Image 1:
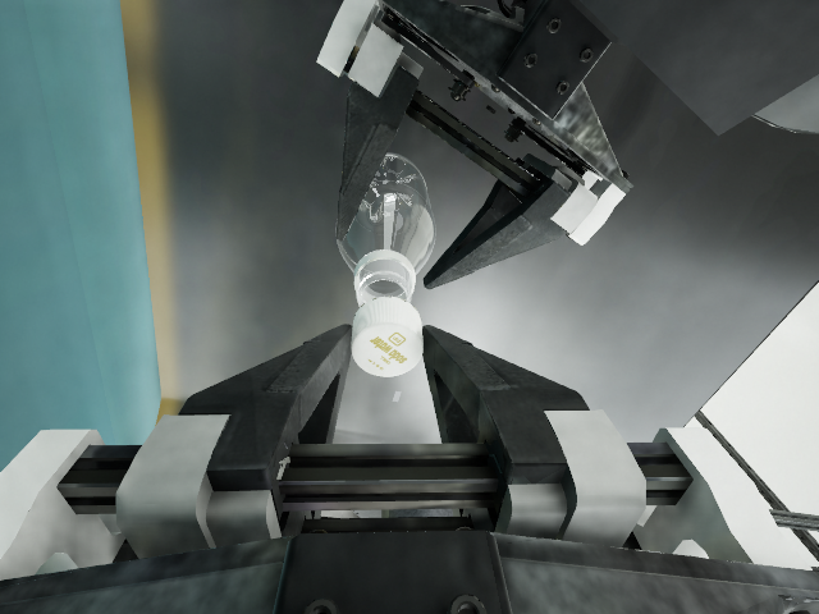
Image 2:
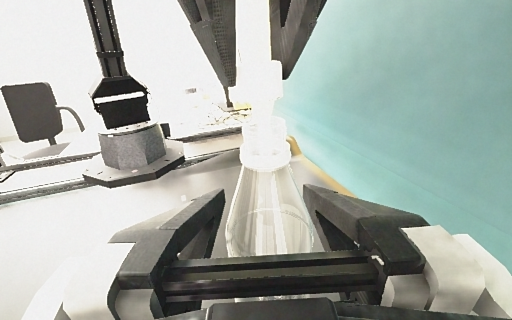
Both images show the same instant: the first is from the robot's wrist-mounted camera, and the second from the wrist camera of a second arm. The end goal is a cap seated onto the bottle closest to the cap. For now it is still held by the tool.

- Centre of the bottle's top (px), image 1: (383, 300)
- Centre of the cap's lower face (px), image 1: (387, 324)
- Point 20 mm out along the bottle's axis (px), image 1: (383, 325)
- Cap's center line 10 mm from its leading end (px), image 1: (387, 338)
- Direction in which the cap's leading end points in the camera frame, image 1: [-0.05, -0.55, 0.83]
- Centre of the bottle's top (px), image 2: (263, 121)
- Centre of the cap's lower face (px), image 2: (256, 97)
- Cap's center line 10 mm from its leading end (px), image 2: (254, 79)
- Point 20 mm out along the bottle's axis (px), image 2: (262, 86)
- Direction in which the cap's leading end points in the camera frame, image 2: [0.08, 0.90, 0.43]
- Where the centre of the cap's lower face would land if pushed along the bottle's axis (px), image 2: (257, 120)
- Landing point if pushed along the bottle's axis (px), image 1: (387, 308)
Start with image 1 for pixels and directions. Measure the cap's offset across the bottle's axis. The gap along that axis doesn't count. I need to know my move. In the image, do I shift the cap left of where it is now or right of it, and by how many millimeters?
Left of it, 1.9 mm
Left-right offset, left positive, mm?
-1.9 mm
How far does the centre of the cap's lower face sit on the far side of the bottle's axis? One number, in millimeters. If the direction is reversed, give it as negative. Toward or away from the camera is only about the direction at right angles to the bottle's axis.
4.2
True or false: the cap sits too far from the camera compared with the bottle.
True
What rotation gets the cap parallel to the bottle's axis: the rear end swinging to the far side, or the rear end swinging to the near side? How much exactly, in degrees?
1° to the near side
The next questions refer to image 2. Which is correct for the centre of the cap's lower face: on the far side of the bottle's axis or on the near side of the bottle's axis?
Far side
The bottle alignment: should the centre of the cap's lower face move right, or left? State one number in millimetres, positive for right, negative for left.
3.7
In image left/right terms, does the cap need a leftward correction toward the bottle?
No
